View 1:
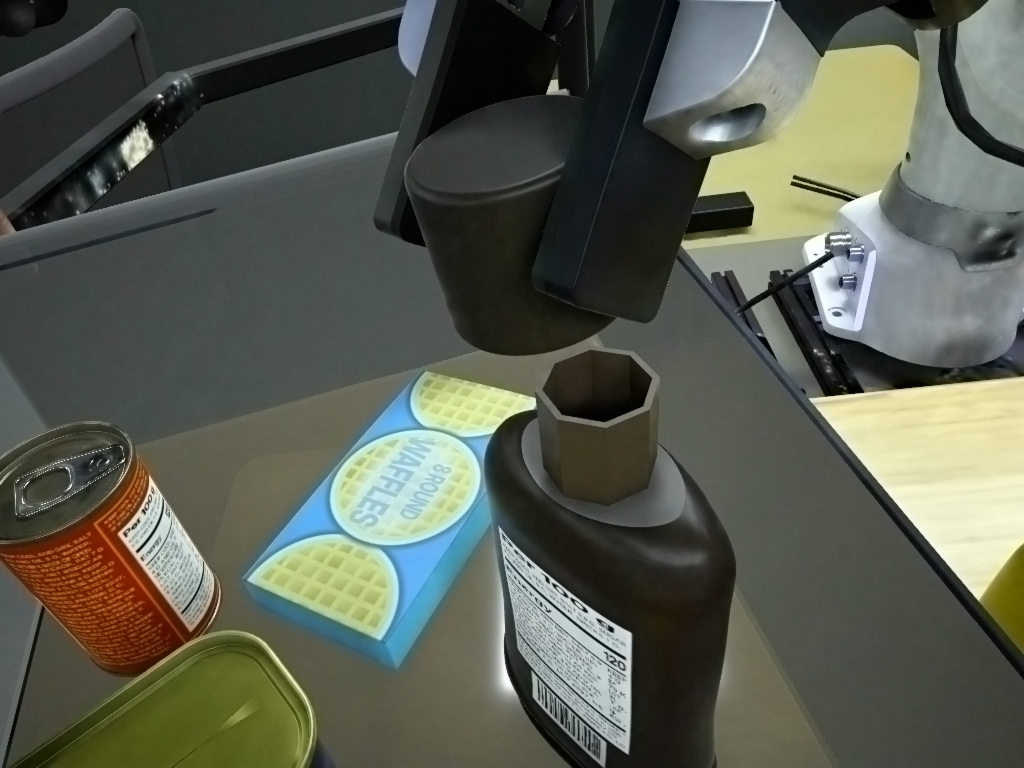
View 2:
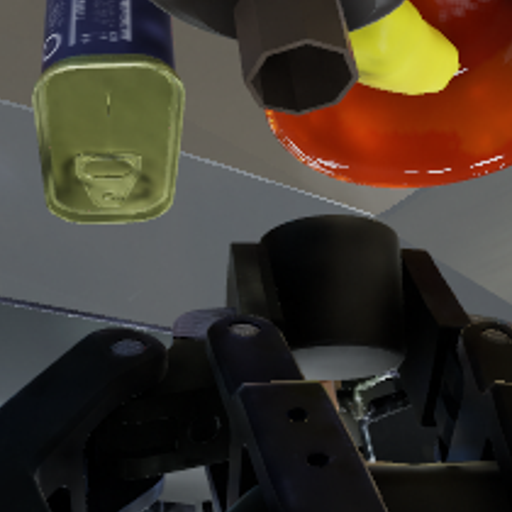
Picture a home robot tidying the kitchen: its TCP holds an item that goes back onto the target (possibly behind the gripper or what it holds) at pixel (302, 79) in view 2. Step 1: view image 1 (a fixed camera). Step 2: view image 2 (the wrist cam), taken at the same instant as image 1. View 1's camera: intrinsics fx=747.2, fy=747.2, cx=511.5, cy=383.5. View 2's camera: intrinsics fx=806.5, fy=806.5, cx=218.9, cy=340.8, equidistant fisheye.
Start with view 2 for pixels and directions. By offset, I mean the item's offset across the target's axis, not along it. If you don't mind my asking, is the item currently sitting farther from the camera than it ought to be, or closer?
farther
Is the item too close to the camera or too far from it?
Too far
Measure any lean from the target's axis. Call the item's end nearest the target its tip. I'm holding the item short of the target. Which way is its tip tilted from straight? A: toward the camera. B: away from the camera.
A
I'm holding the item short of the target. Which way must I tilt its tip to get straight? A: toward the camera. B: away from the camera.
B
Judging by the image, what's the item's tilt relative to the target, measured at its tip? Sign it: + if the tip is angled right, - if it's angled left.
7°
